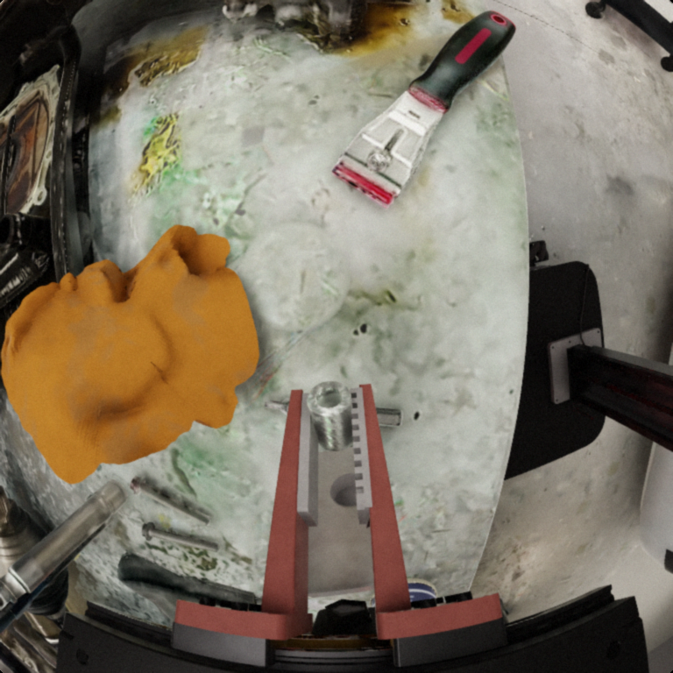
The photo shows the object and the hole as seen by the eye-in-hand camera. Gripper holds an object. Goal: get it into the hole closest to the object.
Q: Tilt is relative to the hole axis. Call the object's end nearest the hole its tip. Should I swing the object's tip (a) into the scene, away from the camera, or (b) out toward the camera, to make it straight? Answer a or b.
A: b
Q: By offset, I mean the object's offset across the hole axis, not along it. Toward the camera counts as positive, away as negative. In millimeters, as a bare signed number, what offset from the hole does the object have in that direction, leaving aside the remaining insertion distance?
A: -2.4
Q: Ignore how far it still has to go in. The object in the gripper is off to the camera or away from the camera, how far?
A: Away from the camera, 2.4 mm.
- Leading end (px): (337,436)
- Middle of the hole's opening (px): (349,490)
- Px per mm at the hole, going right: 2.1
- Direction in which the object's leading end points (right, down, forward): [0.10, 0.72, 0.69]
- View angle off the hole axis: 24.0°
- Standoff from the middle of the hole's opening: 44.5 mm
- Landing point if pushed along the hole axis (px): (348,486)
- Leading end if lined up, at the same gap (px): (339,442)
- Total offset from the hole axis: 2.4 mm
